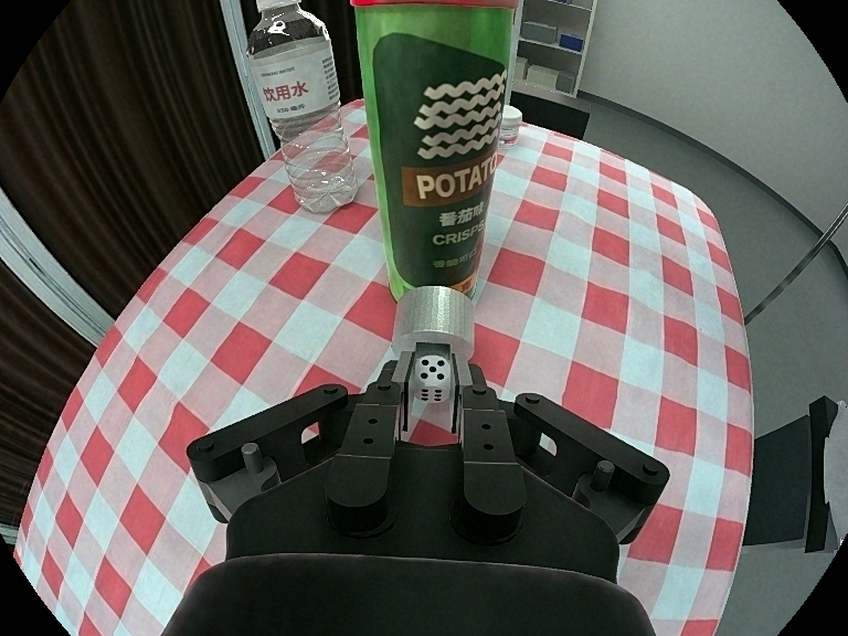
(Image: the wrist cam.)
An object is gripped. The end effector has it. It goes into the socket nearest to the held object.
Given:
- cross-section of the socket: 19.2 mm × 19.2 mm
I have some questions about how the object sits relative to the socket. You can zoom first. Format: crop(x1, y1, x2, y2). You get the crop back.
crop(390, 320, 510, 440)
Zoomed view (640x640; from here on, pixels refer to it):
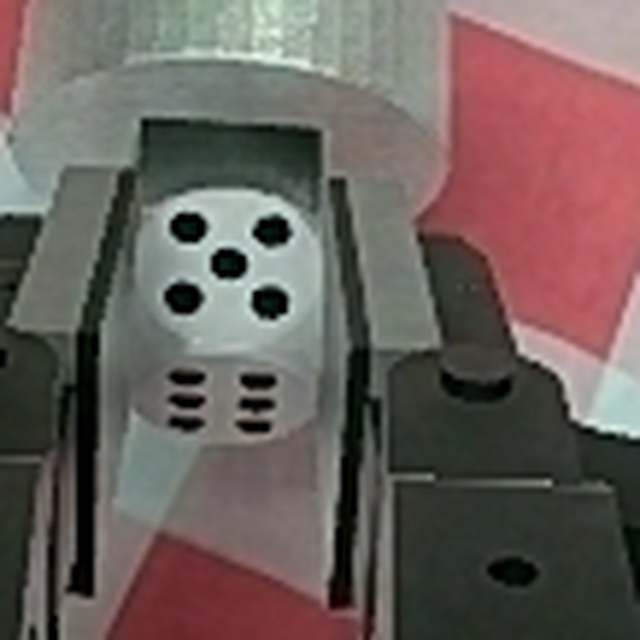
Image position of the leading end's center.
(230, 237)
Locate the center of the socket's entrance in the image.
(227, 168)
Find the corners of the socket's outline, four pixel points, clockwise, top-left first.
(126, 115), (333, 128), (319, 217), (131, 204)
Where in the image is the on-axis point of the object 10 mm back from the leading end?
(225, 328)
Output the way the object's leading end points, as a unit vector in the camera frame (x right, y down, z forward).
[0.06, -0.74, 0.67]
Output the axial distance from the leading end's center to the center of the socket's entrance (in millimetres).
8.0
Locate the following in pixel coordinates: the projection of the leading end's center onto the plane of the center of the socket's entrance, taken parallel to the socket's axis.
(235, 161)
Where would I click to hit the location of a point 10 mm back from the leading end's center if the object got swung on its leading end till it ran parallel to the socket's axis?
(223, 337)
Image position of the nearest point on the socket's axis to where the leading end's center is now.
(222, 244)
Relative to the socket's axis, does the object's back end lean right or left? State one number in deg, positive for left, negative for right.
-0.7
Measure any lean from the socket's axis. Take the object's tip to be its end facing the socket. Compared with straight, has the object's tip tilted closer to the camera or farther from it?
Farther from the camera.
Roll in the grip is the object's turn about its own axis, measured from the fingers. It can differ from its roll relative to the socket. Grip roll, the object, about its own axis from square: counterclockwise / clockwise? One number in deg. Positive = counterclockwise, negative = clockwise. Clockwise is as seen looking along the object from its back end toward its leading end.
-0.2
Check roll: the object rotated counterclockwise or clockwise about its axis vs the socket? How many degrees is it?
0.3° counterclockwise
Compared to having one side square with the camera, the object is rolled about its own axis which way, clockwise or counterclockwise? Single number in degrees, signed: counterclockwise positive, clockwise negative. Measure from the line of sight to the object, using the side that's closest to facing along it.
0.1
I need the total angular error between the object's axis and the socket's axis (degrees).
10.1
